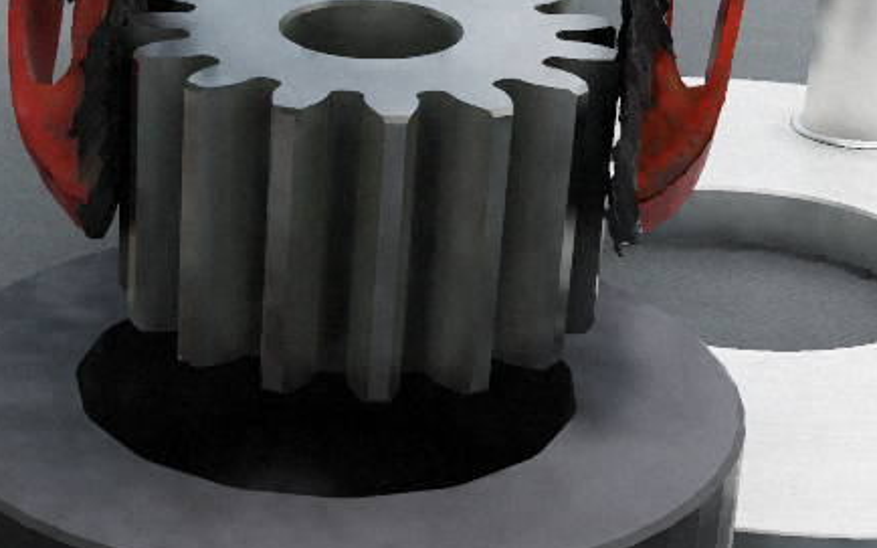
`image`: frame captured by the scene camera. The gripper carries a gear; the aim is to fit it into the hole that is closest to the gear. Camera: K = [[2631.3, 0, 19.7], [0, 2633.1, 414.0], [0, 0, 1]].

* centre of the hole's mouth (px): (324, 379)
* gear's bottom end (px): (354, 296)
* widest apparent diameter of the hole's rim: 501 px
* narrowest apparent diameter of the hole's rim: 216 px
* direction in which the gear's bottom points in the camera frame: [0.00, 0.89, 0.46]
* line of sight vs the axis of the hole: 64°
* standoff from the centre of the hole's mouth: 4 mm
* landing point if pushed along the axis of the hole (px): (352, 334)

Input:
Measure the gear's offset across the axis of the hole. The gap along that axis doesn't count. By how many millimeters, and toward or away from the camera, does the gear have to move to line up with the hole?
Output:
10 mm toward the camera.

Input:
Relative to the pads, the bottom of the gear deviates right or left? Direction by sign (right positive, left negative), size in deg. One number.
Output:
-1
